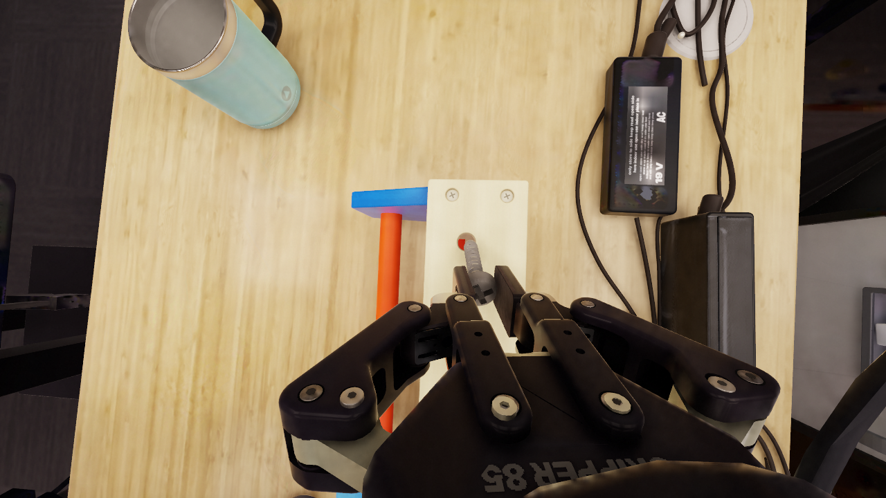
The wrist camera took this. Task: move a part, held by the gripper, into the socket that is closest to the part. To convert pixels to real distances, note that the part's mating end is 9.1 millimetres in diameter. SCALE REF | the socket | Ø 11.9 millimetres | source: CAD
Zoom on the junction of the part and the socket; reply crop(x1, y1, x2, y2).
crop(410, 190, 510, 290)
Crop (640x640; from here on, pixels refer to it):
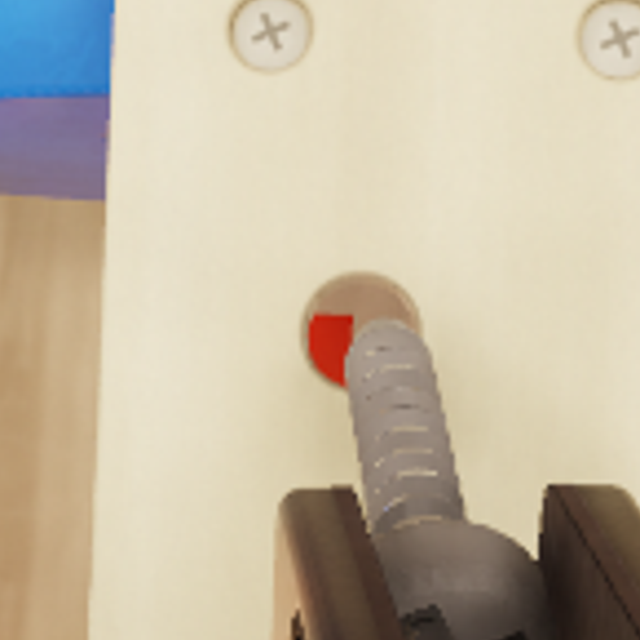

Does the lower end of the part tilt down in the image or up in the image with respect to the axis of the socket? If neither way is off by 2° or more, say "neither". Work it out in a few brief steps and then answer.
Lower end at (383, 340)
30 mm back along its center line: (417, 521)
If it were straight, that would be at (381, 318)
The difference has a component of 201.6 px down in the image
At about 11.16 px/mm, that's 201.6 / 11.16 = 18.1 mm
Its top leans asin(18.1 / 30) = 37° that way, so its lower end points up in the image
So: up

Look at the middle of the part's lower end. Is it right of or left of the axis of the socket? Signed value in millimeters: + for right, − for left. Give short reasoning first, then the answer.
Lower end at (383, 340), socket at (360, 332)
Gap along the axis ≈ 6.6 mm
Pushed straight in, it lands at (384, 344)
Its miss has a component of 23.3 px right
Scale that way ≈ 9.36 px/mm
Offset = 23.3 / 9.36 = 2.5 mm
So: 2.5

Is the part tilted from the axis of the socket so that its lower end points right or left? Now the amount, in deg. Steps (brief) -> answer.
Lower end at (383, 340)
30 mm back along its center line: (417, 521)
If it were straight, that would be at (381, 318)
The difference has a component of 35.6 px right
At about 11.13 px/mm, that's 35.6 / 11.13 = 3.2 mm
Its top leans asin(3.2 / 30) = 6° that way, so its lower end points left
So: left, 6°

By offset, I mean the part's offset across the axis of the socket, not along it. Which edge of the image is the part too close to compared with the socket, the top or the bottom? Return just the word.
bottom

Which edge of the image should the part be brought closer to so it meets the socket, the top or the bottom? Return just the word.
top
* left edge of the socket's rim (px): (303, 332)
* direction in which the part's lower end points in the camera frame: [-0.03, -0.56, 0.82]
